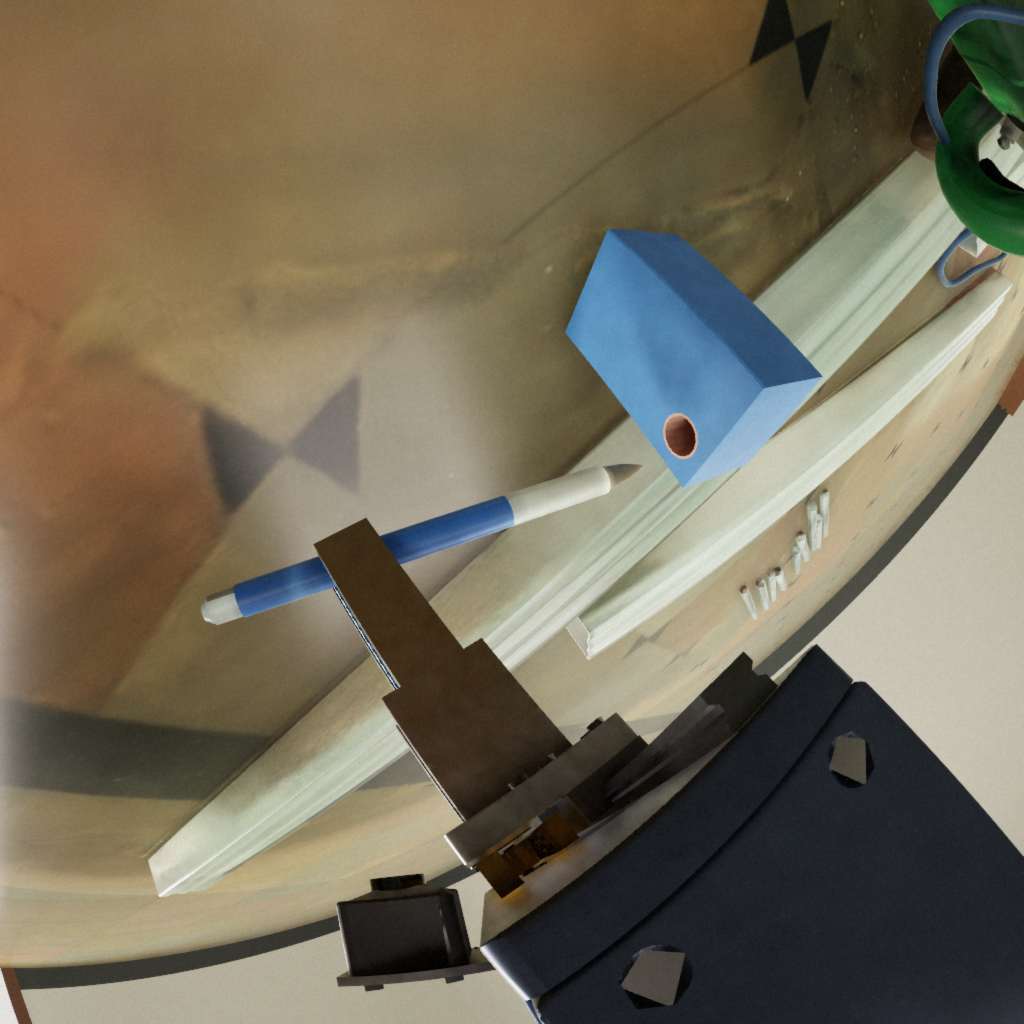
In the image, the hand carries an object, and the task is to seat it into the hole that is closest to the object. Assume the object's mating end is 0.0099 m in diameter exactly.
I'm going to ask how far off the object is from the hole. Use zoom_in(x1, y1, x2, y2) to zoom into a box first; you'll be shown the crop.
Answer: zoom_in(550, 360, 710, 520)
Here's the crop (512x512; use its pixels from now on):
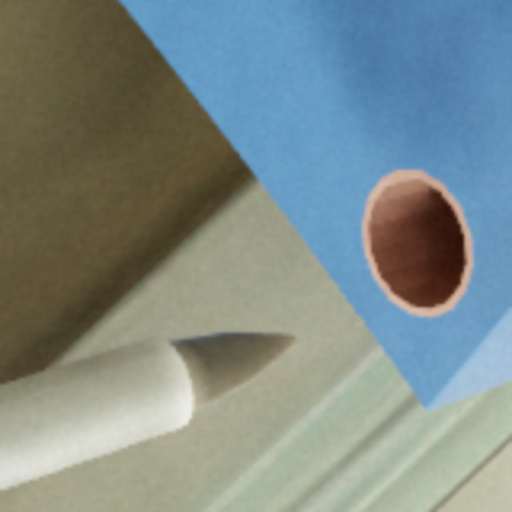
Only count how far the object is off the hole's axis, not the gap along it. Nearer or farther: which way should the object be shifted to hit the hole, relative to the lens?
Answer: Nearer
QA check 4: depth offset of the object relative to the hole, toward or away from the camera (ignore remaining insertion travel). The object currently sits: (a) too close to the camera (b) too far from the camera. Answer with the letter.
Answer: b
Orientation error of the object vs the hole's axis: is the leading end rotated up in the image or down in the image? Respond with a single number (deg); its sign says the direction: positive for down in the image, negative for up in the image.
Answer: -1
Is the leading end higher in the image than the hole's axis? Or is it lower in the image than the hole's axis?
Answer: lower
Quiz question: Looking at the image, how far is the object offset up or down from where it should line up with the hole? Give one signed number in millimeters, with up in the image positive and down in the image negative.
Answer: -6 mm
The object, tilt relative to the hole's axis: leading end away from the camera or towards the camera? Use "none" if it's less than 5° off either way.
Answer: towards
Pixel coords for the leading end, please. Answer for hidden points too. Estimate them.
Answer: (294, 339)
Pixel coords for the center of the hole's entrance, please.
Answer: (416, 243)
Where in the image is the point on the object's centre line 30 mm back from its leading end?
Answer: (59, 418)
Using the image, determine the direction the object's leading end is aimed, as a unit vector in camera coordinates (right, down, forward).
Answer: [0.90, -0.30, 0.32]
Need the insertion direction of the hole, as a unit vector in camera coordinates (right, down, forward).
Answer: [0.86, -0.27, 0.44]
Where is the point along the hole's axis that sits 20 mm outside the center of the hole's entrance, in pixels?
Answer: (293, 277)
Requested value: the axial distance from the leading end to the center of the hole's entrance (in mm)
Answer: 20 mm
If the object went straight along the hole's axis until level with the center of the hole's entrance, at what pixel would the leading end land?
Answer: (413, 302)
